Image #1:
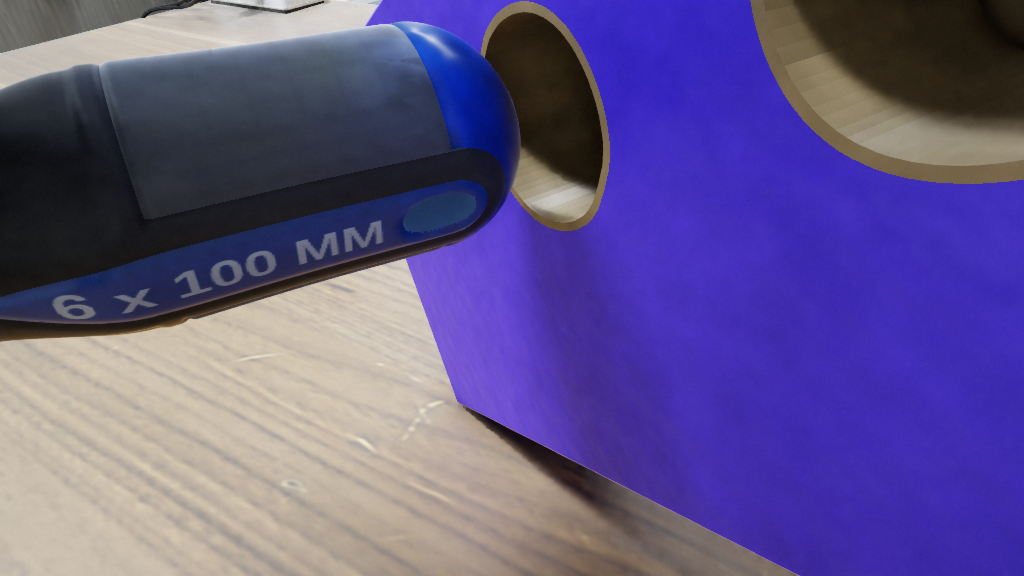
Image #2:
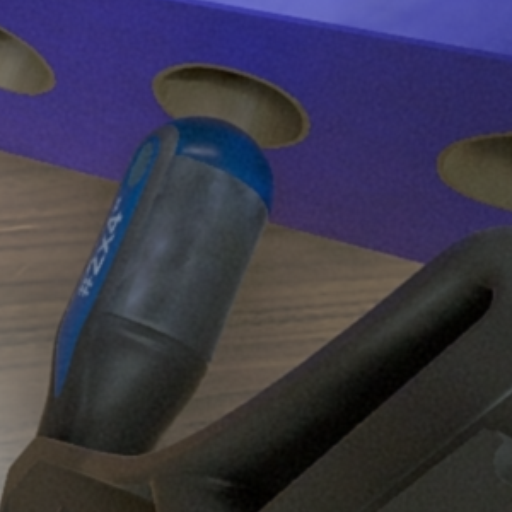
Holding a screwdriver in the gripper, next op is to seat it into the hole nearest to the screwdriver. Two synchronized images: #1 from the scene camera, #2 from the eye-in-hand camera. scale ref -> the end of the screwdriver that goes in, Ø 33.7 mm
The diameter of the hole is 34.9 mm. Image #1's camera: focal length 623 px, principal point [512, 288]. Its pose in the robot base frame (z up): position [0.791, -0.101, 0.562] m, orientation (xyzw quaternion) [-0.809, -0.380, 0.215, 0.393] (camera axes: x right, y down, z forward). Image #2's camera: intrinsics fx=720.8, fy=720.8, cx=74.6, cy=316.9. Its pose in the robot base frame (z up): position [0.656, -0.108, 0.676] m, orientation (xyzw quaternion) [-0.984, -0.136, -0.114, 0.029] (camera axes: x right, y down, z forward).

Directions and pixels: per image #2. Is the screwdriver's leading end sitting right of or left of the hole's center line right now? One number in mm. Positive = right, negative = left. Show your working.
Leading end at [222, 132], hole at [228, 109]
Gap along the axis ≈ 6.6 mm
Pushed straight in, it lands at [231, 106]
Its miss has a component of 1.3 px right
Scale that way ≈ 4.3 px/mm
Offset = 1.3 / 4.3 = 0.3 mm
=> 0.3
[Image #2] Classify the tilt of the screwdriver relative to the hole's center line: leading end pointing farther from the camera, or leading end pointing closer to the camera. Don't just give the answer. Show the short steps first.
If it were straight, the screwdriver would be seen about 67° from end-on
It's seen about 63° from end-on
Its tail end leans 67 - 63 = 4° closer to the camera, so its leading end points farther from the camera
=> Farther
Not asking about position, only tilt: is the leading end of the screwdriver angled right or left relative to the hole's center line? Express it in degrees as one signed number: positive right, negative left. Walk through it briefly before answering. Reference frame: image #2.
Leading end at [222, 132]
50 mm back along its center line: [141, 328]
If it were straight, that would be at [149, 333]
The difference has a component of 9.0 px left
At about 4.52 px/mm, that's 9.0 / 4.52 = 2.0 mm
Its tail end leans asin(2.0 / 50) = 2° that way, so its leading end points right
=> 2
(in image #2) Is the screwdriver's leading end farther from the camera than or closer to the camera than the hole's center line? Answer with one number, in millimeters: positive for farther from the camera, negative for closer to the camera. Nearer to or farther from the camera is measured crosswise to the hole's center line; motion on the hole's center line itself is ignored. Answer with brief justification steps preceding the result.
Image #2: leading end at [222, 132], hole at [228, 109]
Image #1: leading end at [501, 122], hole at [536, 124]
Let g be the gap along the axis, d the offset away from image #2's camera, and s the offset to the right in image #2
s ≈ 0.3 mm
In image #2 it looks 5.2 mm out along the axis: 0.91 g + 0.42 d = 5.2
In image #1 it looks -1.8 mm across the axis (down is positive): 0.99 d + 0.14 s = -1.8
Solving: g = 6.6 mm, d = -1.9 mm
=> -1.9
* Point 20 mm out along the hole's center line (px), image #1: [430, 156]
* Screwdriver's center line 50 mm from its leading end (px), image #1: [167, 195]
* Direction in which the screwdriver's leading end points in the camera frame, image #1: [0.87, -0.30, 0.39]
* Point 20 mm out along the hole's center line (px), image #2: [200, 187]
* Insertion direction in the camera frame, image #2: [0.35, -0.93, 0.11]
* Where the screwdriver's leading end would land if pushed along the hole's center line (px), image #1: [534, 112]
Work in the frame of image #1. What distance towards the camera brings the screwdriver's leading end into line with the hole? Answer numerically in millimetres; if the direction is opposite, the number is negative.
-0.5
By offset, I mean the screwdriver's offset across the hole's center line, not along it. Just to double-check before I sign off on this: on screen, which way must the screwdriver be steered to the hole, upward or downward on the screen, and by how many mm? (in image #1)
Downward, 1.8 mm
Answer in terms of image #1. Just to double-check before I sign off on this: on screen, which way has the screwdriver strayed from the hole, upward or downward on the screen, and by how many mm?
Upward, 1.8 mm
